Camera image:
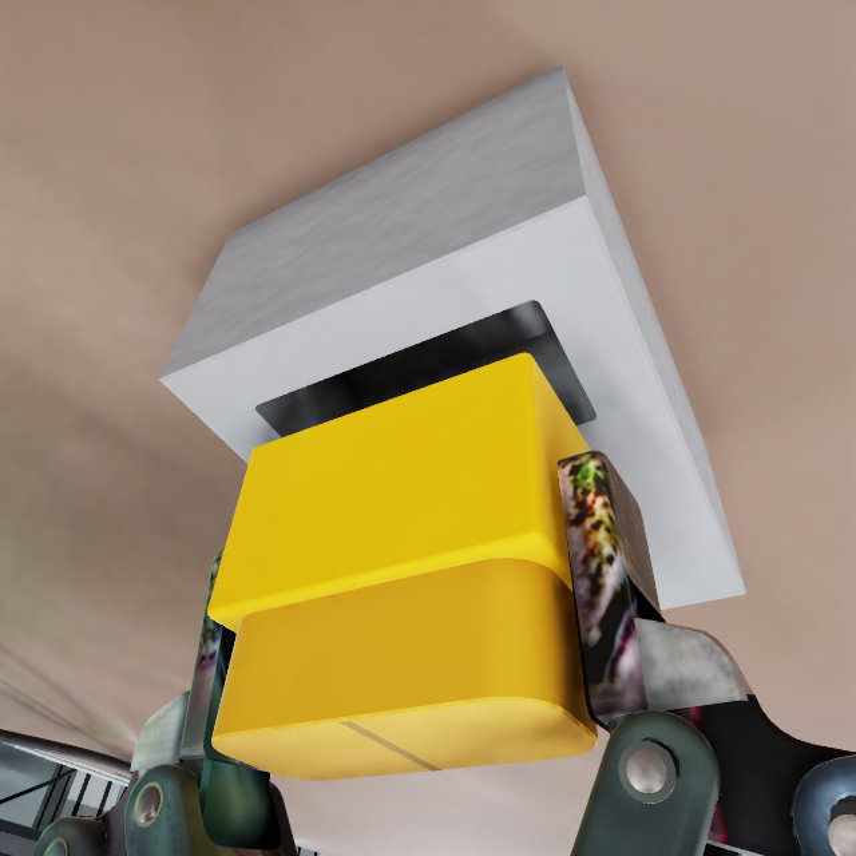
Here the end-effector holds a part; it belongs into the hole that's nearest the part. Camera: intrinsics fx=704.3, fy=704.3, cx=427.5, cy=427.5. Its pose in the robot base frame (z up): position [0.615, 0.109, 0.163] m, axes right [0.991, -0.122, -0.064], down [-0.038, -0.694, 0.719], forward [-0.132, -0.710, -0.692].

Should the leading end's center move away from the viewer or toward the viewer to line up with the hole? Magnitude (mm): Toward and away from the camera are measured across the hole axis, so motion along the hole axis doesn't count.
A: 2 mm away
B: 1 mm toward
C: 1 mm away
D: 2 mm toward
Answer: B
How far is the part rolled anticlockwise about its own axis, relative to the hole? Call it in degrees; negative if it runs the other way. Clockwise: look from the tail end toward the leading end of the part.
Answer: +1
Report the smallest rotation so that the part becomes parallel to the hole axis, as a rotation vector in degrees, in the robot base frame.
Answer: [-4, 0, 0]
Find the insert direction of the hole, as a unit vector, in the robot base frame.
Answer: [0.00, 0.00, -1.00]
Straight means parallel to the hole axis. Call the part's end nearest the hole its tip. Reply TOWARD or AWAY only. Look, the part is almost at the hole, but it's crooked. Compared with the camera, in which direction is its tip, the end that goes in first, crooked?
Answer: TOWARD
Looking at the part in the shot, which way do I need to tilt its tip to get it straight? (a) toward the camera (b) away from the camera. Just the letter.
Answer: b
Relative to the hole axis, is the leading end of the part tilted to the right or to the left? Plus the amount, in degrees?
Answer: left, 1°
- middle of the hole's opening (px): (423, 412)
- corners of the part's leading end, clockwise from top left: (249, 448), (528, 349), (592, 452), (338, 523)
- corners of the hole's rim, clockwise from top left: (252, 406), (537, 297), (599, 418), (339, 497)
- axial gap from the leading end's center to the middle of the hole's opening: 10 mm
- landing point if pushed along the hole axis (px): (421, 415)
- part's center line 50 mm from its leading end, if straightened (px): (394, 692)
